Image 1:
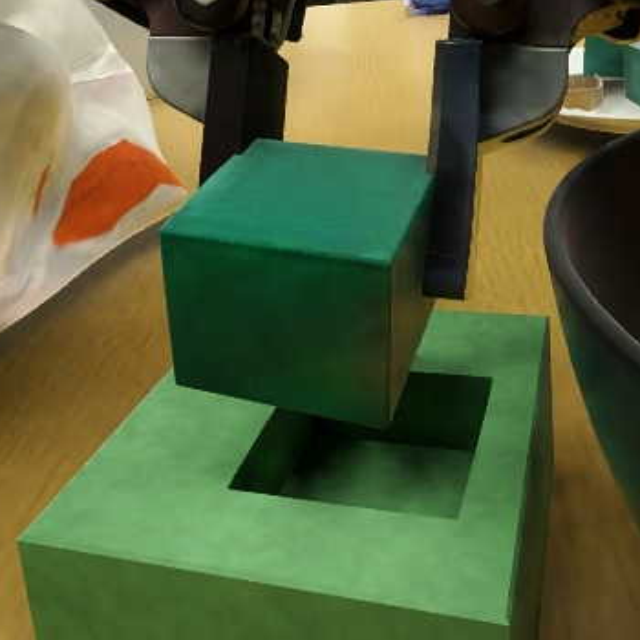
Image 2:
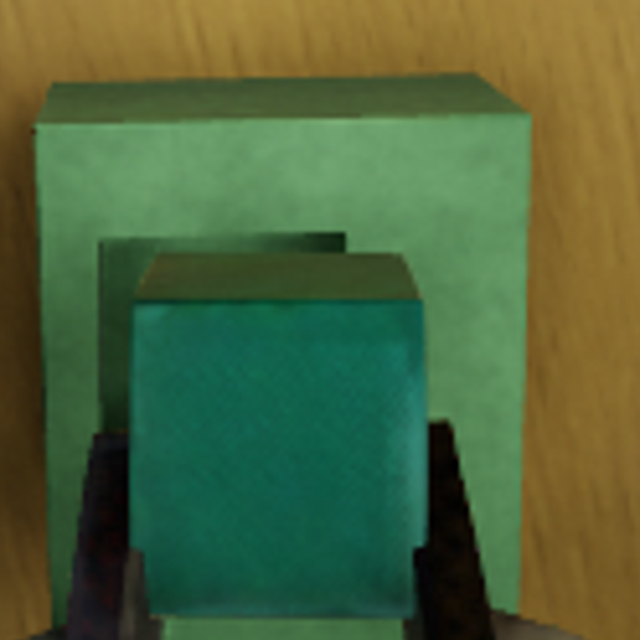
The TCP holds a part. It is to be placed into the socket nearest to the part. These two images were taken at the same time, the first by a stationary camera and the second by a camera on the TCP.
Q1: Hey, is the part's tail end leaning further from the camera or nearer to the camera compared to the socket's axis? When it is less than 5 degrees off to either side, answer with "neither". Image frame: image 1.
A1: nearer
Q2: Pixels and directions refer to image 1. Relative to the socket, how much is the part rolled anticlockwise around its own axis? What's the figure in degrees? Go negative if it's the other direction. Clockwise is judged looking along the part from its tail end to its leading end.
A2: 0
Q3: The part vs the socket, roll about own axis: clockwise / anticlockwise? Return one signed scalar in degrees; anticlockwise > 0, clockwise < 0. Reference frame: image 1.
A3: 0
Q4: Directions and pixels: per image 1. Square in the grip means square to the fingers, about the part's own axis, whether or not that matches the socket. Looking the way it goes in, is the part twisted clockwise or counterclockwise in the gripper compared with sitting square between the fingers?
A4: It's twisted clockwise in the gripper.
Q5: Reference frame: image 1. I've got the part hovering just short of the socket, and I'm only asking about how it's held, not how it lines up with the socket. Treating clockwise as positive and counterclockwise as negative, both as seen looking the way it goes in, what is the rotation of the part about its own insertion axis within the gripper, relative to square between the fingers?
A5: 3°
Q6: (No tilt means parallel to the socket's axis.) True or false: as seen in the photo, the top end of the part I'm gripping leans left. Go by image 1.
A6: False
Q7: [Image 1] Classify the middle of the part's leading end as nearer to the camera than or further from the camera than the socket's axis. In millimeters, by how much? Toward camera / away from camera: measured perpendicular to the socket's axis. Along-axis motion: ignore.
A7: 1.6 mm nearer
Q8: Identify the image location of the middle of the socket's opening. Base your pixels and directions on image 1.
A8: (369, 428)
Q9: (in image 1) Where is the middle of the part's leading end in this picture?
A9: (315, 337)
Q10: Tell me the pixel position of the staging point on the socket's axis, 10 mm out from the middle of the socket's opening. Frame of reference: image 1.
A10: (364, 370)
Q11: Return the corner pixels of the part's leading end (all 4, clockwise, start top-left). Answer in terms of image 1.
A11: (260, 267), (438, 295), (391, 432), (171, 387)
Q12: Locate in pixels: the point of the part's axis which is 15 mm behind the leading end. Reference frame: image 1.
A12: (314, 248)
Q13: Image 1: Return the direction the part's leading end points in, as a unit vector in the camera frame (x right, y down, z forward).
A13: [0.02, 0.94, 0.35]
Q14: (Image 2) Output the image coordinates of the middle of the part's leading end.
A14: (279, 390)
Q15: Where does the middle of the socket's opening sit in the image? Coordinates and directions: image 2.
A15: (224, 366)
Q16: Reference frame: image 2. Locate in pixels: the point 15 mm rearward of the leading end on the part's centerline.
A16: (276, 432)
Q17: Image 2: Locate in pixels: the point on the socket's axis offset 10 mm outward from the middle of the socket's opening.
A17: (227, 397)
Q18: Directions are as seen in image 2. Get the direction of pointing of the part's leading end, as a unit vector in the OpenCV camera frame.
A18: [0.05, -0.07, 1.00]
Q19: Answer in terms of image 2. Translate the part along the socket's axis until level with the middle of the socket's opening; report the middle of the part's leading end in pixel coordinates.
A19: (268, 339)
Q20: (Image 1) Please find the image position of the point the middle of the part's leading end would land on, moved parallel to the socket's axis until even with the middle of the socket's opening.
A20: (325, 438)
